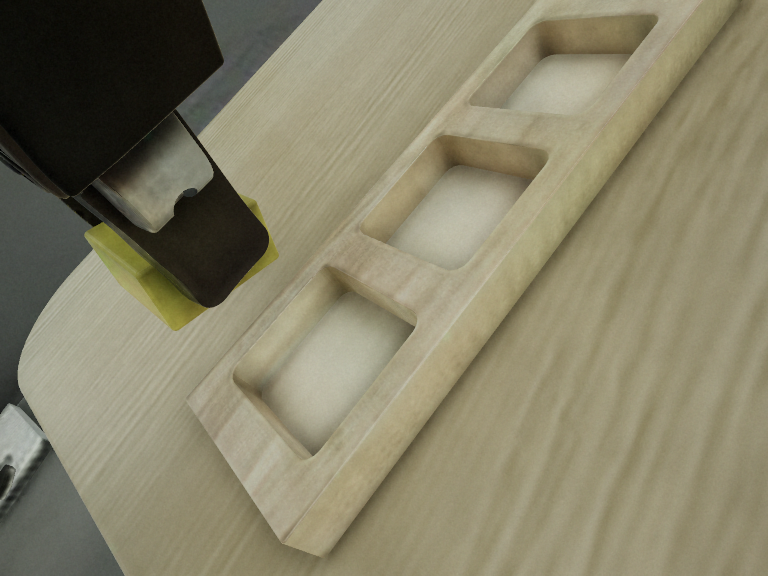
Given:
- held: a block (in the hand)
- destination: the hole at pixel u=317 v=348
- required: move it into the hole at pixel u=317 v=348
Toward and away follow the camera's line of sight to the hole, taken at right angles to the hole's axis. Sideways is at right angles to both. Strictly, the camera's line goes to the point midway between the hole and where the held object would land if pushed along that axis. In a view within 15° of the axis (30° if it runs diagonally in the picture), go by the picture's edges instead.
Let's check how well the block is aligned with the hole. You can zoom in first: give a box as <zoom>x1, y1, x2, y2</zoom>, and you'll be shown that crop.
<zoom>20, 50, 480, 510</zoom>
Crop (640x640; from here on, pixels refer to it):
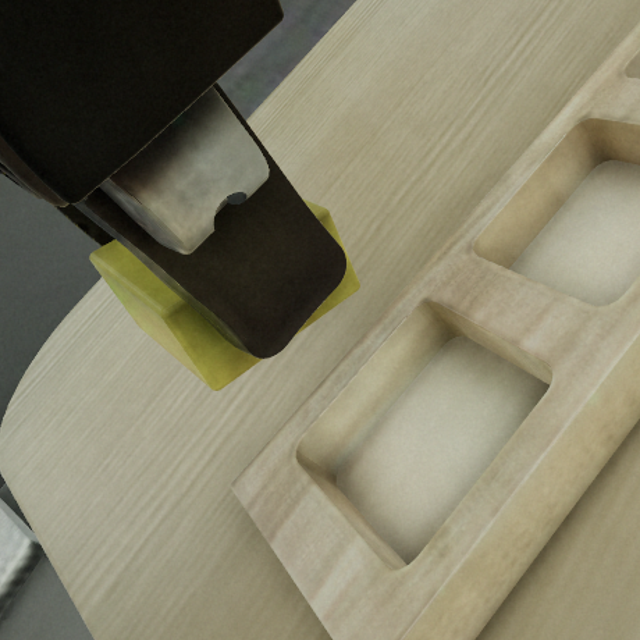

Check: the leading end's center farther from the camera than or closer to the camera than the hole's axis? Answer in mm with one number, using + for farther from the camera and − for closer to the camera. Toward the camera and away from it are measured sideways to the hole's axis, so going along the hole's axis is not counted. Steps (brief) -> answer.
Leading end at (250, 309), hole at (413, 415)
Gap along the axis ≈ 18.2 mm
Pushed straight in, it lands at (315, 363)
Its miss has a component of 107.6 px farther from the camera
Scale that way ≈ 3.3 px/mm
Offset = 107.6 / 3.3 = 32.6 mm
=> 32.6

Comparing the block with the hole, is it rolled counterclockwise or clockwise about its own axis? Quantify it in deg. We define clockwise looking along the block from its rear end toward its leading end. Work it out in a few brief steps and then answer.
Across its leading end, its midline runs from (175, 360) to (316, 264)
Matched to the hole, that would run from (172, 356) to (320, 266)
So it's rolled about 6° counterclockwise
=> Counterclockwise, 6°

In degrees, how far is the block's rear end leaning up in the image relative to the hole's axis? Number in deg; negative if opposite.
18

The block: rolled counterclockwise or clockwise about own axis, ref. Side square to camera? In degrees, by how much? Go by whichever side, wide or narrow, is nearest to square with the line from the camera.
Counterclockwise, 15°

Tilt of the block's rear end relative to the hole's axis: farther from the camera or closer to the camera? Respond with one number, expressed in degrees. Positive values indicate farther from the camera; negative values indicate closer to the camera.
-6

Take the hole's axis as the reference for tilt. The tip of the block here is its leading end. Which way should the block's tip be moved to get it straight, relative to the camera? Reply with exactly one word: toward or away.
toward

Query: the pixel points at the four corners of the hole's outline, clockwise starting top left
(425, 294), (564, 372), (397, 580), (287, 451)

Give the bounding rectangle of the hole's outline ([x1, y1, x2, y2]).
[287, 294, 564, 580]

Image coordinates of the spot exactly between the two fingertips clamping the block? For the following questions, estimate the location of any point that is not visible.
(244, 278)

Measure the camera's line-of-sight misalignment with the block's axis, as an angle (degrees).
59°

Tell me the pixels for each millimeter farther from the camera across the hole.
4.0

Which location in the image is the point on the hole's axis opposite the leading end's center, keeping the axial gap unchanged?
(345, 356)
